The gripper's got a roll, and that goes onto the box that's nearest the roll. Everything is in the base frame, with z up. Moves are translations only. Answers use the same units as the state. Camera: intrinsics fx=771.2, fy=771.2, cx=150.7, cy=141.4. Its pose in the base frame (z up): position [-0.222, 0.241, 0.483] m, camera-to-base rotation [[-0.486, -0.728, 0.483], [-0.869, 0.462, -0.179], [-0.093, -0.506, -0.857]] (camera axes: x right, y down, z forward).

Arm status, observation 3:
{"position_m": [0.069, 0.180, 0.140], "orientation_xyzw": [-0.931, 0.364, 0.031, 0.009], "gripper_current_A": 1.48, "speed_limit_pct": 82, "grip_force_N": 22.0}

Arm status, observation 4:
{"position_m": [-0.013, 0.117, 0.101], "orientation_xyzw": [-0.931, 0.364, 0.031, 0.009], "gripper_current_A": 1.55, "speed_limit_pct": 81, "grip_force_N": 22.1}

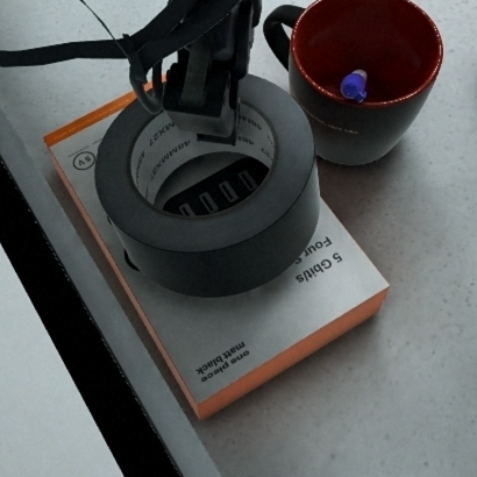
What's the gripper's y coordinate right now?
0.117
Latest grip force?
22.1 N
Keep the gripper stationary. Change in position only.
[0.000, 0.000, 0.000]
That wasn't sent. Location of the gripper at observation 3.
[0.069, 0.180, 0.140]
